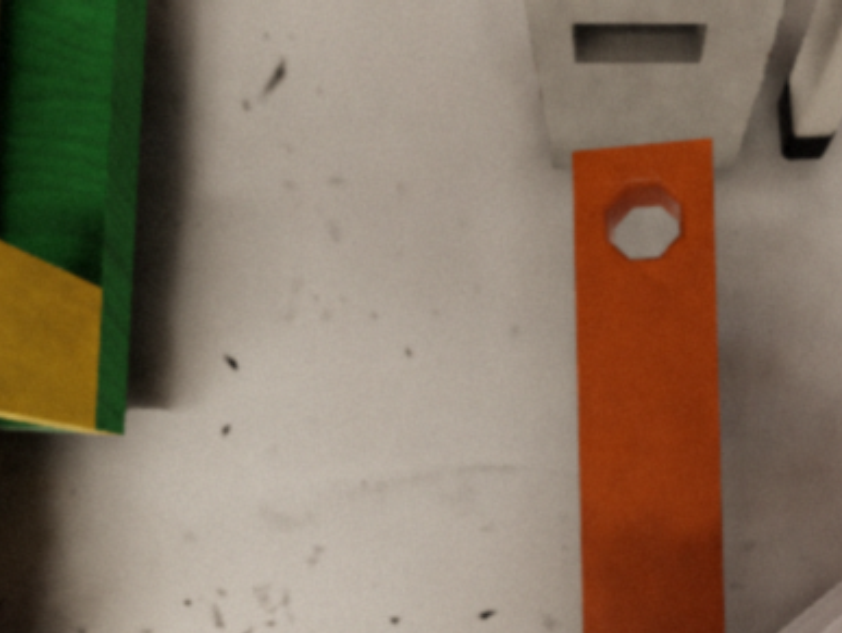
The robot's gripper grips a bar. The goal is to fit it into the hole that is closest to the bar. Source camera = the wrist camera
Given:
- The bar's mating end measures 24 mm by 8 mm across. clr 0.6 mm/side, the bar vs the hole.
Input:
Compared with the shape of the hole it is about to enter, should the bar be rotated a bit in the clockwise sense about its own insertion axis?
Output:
Yes
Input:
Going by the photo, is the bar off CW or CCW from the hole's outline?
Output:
It's off 9° CCW.
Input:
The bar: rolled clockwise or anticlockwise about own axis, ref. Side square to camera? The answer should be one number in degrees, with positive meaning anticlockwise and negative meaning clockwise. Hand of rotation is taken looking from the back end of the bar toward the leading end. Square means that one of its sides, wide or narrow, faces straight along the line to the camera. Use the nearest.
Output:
6
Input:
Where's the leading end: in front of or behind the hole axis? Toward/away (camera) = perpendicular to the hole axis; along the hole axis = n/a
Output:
in front
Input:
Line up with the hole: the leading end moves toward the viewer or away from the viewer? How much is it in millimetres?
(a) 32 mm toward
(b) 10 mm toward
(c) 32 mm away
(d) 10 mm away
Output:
d
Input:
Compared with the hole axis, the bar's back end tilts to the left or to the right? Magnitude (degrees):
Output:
left, 1 degree
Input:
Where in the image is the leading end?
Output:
[643, 158]
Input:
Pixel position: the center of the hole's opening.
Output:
[638, 44]
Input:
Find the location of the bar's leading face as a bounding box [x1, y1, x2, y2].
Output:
[571, 136, 712, 177]
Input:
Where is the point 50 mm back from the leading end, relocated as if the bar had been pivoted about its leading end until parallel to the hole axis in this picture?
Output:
[655, 441]
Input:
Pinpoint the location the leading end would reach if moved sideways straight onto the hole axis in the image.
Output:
[644, 189]
